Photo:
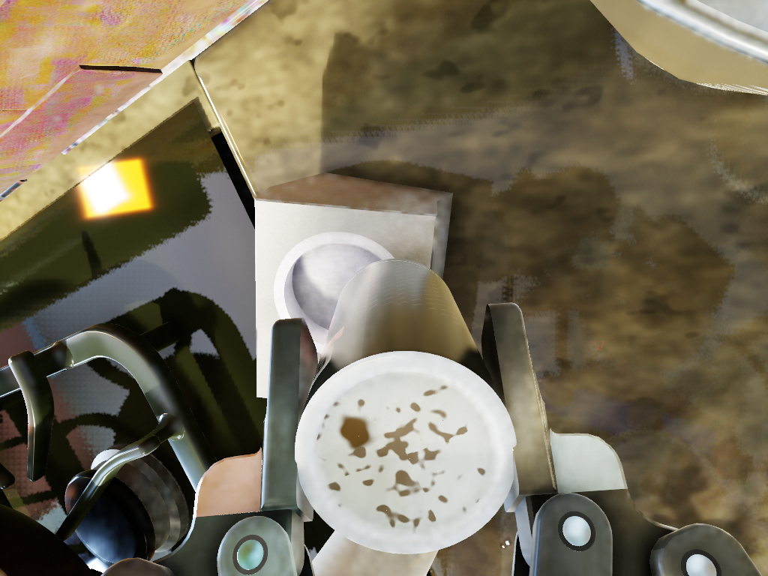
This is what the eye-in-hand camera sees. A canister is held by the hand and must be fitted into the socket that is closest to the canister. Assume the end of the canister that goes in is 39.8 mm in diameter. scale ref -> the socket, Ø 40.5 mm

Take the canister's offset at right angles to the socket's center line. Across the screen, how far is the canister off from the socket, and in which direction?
19.6 mm to the right
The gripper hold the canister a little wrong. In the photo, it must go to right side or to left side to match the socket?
Left side
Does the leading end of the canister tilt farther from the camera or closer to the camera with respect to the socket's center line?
Farther
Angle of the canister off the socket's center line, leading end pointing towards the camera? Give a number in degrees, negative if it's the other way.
-8.6
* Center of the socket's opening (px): (341, 297)
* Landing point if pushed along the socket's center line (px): (397, 305)
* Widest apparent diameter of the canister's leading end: 119 px
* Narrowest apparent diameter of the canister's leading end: 114 px
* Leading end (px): (396, 316)
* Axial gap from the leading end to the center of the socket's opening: 9.0 mm
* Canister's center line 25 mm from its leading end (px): (396, 340)
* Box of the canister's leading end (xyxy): [336, 258, 455, 371]
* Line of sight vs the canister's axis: 16.0°
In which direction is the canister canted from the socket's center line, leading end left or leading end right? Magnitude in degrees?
1.5° left
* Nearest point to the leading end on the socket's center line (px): (337, 307)
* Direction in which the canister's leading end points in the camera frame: [0.01, -0.23, 0.97]
